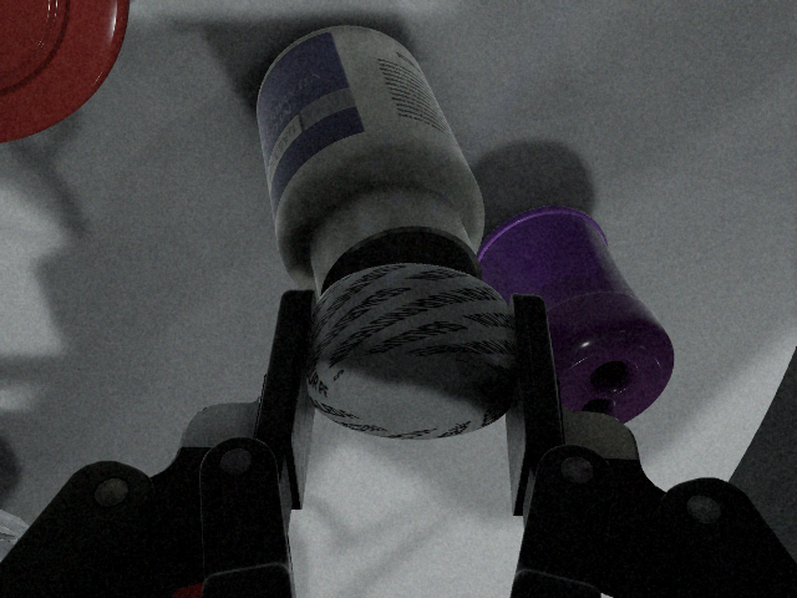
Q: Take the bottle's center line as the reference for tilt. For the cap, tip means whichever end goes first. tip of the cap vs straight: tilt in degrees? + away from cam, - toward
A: -12°

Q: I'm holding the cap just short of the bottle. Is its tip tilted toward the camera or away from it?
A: Toward the camera.

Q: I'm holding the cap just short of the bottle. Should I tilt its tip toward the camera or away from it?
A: Away from the camera.

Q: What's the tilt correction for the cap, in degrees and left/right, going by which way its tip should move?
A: 16° left

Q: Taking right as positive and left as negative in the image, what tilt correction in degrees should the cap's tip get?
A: -16°
